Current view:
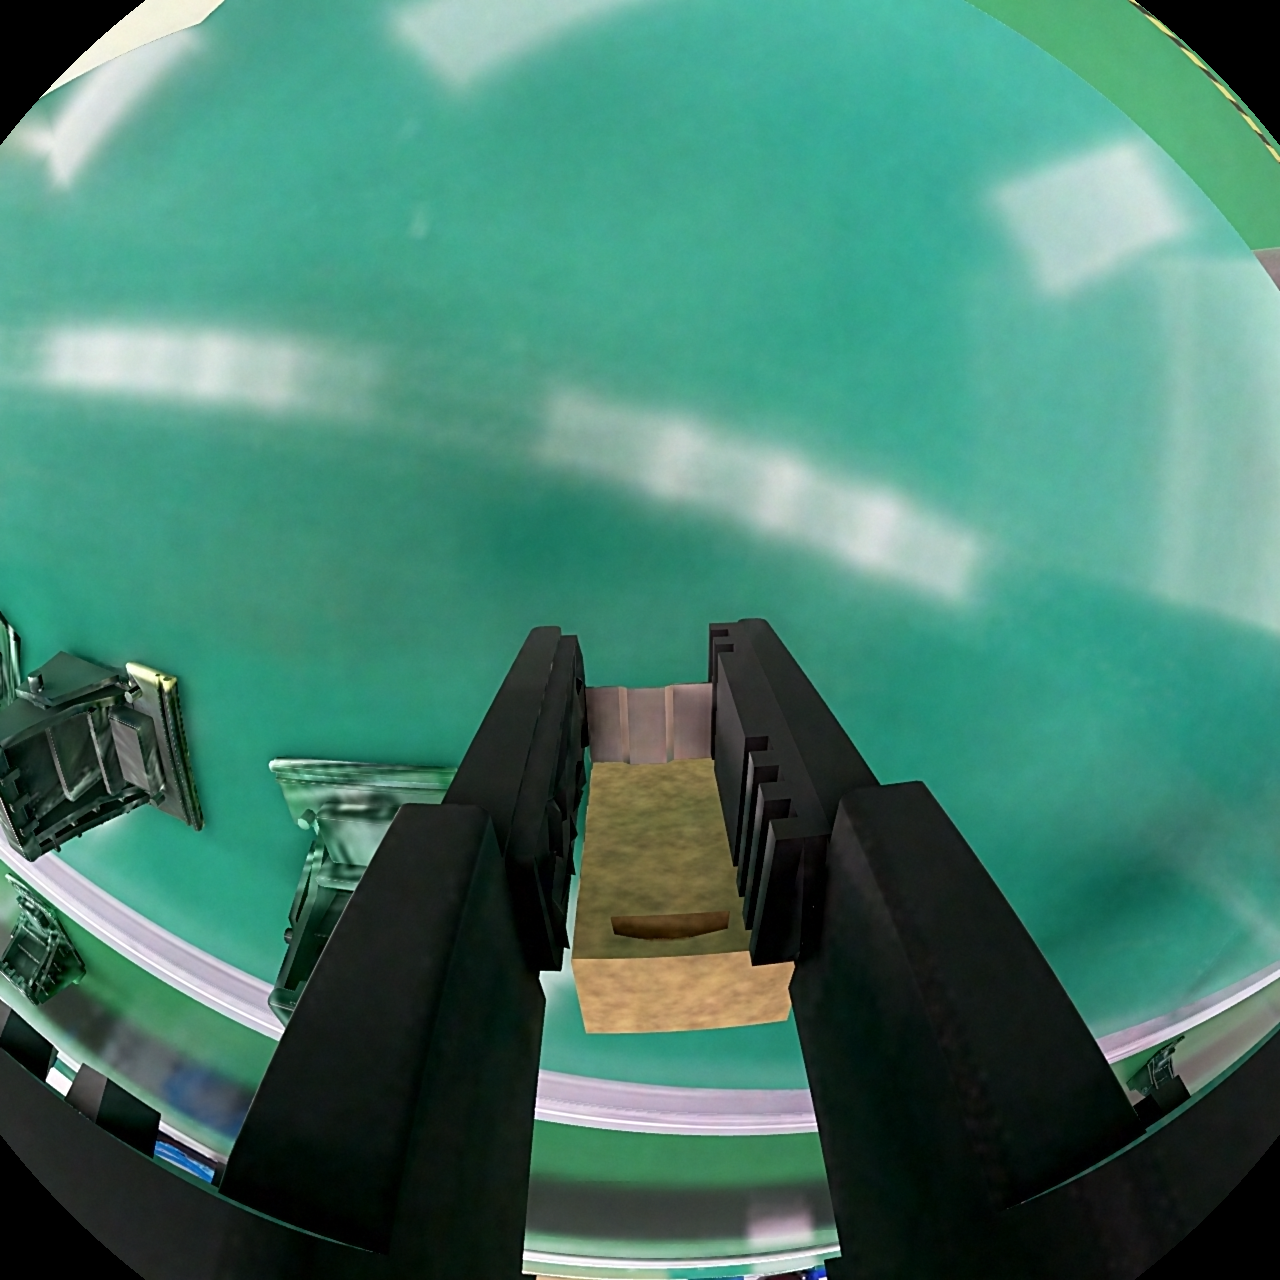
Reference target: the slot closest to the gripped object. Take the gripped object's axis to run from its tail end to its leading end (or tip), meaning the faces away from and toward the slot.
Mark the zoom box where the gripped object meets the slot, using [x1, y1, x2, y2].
[500, 580, 900, 980]
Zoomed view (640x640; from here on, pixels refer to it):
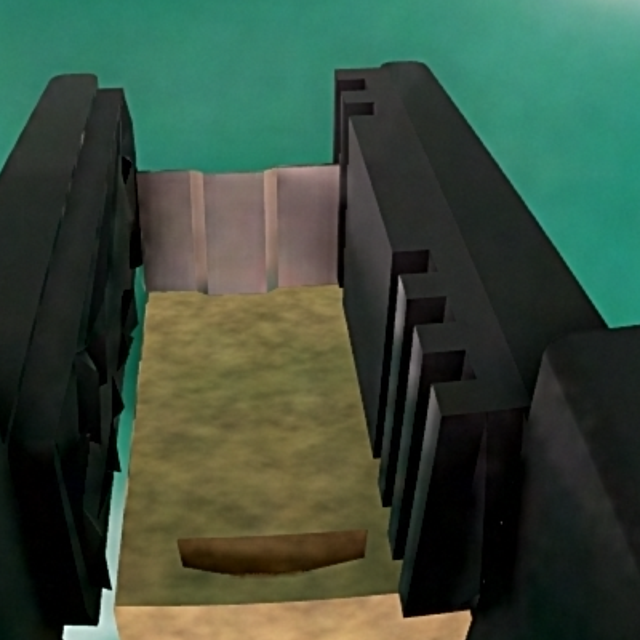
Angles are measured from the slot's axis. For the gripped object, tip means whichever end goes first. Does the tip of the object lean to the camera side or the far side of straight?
It leans to the camera side, by 5°.
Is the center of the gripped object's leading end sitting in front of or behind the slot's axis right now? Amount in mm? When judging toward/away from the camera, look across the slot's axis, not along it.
0.2 mm in front
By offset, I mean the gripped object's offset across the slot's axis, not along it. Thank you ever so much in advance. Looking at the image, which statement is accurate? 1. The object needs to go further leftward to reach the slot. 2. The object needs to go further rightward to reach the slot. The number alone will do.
2
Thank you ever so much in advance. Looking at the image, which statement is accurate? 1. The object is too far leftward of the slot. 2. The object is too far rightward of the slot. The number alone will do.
1
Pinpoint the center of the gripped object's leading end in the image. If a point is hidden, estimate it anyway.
(246, 285)
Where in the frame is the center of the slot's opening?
(273, 554)
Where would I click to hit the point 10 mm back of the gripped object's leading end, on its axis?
(242, 168)
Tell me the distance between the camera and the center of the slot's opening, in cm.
9.4 cm
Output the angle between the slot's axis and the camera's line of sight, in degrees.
41
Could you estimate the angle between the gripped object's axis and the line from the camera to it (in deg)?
63
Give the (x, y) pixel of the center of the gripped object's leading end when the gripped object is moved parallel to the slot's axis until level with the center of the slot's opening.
(254, 556)
